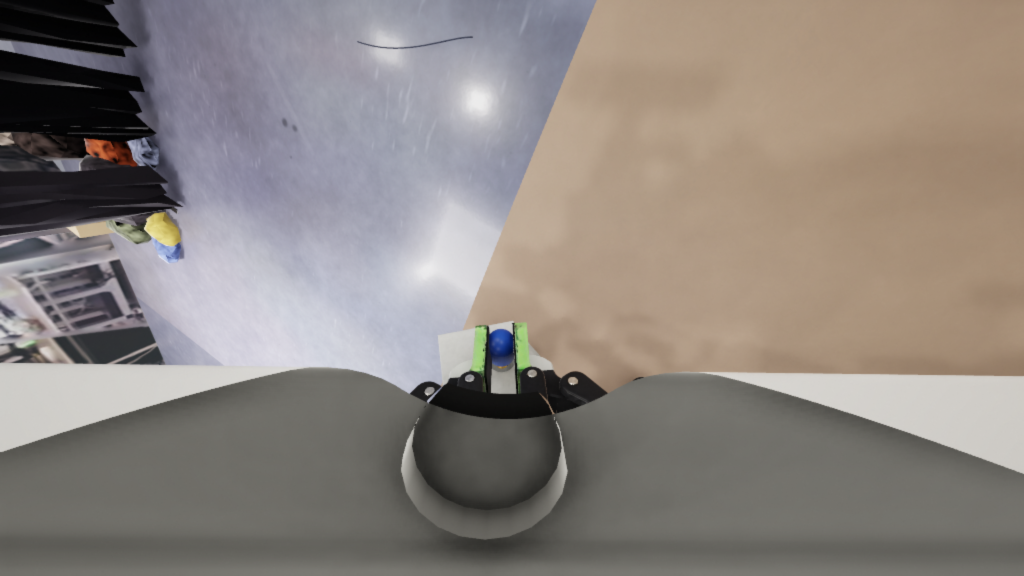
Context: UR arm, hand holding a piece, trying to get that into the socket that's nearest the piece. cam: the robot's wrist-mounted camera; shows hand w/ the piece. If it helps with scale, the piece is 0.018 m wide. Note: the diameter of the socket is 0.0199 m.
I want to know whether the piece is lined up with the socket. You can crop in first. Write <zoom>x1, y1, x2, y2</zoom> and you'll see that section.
<zoom>460, 300, 560, 400</zoom>
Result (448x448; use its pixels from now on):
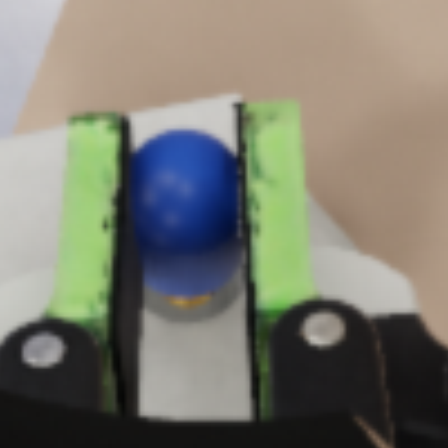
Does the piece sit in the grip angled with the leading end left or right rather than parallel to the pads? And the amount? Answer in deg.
2 degrees left
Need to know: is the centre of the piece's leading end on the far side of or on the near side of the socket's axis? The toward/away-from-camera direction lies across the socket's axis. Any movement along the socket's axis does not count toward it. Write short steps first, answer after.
Leading end at [187, 279], socket at [187, 262]
Gap along the axis ≈ 1.5 mm
Pushed straight in, it lands at [187, 282]
Its miss has a component of 20.7 px to the near side
Scale that way ≈ 6.08 px/mm
Offset = 20.7 / 6.08 = 3.4 mm
=> near side
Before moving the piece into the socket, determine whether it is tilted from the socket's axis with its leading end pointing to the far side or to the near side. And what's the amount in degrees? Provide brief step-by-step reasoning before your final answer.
If it were straight, the piece would be seen about 20° from end-on
It's seen about 19° from end-on
Its tail end leans 20 - 19 = 1° to the near side, so its leading end points to the far side
=> 1 degree to the far side
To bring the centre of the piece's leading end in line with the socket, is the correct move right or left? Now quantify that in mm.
0.1 mm left
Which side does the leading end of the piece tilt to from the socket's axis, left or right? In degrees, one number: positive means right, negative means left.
1
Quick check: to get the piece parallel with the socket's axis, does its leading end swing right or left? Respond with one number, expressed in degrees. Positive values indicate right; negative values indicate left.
-1
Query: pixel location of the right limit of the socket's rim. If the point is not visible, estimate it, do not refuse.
[249, 261]
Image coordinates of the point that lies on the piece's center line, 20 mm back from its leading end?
[185, 234]
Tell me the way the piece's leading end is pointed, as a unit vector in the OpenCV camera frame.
[-0.01, 0.54, 0.84]
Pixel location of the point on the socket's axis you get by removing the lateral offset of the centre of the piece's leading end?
[187, 258]
